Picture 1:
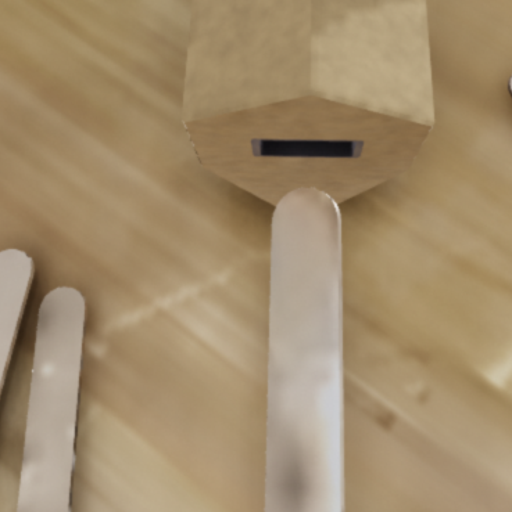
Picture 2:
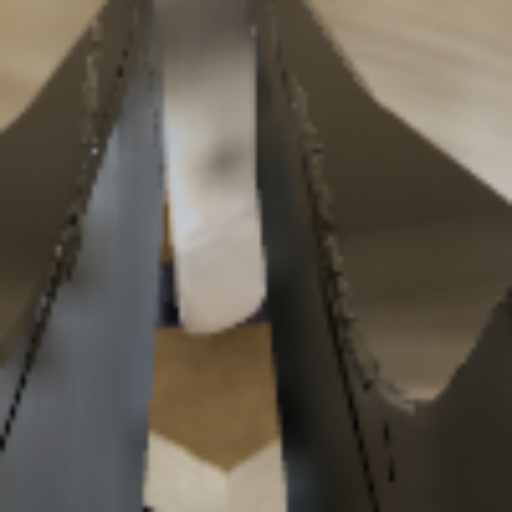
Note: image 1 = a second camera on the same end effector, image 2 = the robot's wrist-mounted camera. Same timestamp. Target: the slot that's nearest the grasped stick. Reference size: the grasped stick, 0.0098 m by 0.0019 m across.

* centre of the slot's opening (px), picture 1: (307, 148)
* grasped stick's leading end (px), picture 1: (306, 188)
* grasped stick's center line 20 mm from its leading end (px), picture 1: (305, 335)
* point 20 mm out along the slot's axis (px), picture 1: (305, 277)
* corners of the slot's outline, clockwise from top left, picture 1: (258, 140), (356, 141), (352, 156), (260, 155)
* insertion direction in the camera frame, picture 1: [0.01, -0.93, 0.38]
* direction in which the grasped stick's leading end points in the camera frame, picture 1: [0.00, -0.94, 0.33]
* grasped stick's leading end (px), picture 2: (223, 322)
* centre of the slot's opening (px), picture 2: (222, 291)
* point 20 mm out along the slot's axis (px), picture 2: (218, 220)
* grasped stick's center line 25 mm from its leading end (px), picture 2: (216, 217)
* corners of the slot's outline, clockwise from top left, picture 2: (160, 265), (282, 260), (285, 318), (160, 323)
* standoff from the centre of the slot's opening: 8.5 mm
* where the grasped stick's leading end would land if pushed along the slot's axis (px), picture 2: (224, 350)
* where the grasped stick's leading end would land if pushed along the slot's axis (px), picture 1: (306, 132)
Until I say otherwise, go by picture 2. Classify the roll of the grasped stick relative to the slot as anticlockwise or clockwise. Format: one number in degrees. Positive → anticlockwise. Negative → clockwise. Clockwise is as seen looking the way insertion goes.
19
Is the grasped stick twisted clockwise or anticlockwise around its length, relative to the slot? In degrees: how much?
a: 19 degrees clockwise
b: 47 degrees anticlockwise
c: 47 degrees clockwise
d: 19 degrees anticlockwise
d
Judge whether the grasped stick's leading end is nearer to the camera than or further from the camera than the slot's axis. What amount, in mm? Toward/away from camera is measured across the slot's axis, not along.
nearer, 7.0 mm
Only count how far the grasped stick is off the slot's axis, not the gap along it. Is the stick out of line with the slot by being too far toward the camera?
Yes
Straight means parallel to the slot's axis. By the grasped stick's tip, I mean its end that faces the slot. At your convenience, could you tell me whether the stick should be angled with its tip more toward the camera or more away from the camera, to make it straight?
Away
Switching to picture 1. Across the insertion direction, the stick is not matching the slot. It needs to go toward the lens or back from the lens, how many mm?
Back from the lens, 7.0 mm.
